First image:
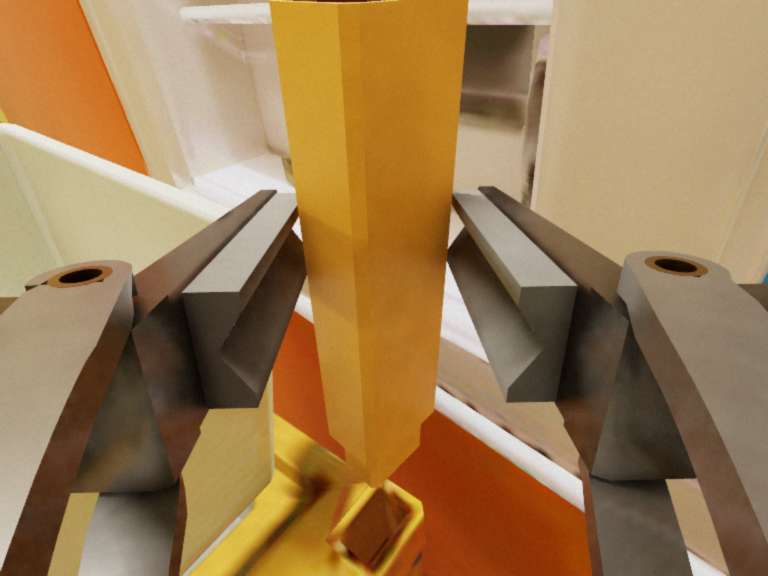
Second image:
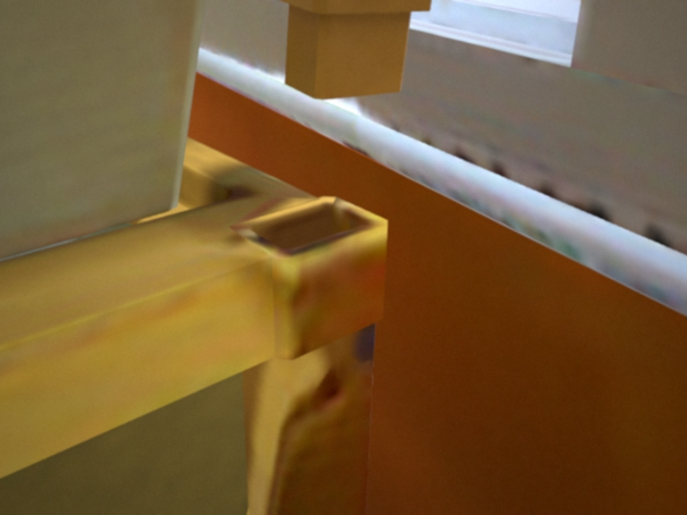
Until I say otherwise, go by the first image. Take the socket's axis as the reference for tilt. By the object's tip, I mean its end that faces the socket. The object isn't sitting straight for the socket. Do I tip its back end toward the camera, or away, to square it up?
Away

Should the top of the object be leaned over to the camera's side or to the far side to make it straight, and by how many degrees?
To the far side, 1.5 degrees.

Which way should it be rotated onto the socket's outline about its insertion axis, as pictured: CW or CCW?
CCW

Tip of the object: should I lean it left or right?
Right.

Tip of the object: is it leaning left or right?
Left.

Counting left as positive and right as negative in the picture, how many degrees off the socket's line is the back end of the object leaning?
-4.2°

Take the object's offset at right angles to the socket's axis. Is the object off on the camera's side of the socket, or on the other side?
the other side

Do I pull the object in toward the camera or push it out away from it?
Pull it in toward the camera, 7.4 mm.

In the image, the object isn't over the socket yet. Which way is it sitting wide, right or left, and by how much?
Right, 8.1 mm

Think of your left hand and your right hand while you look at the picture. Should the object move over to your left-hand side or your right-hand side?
It should move over to the left-hand side.
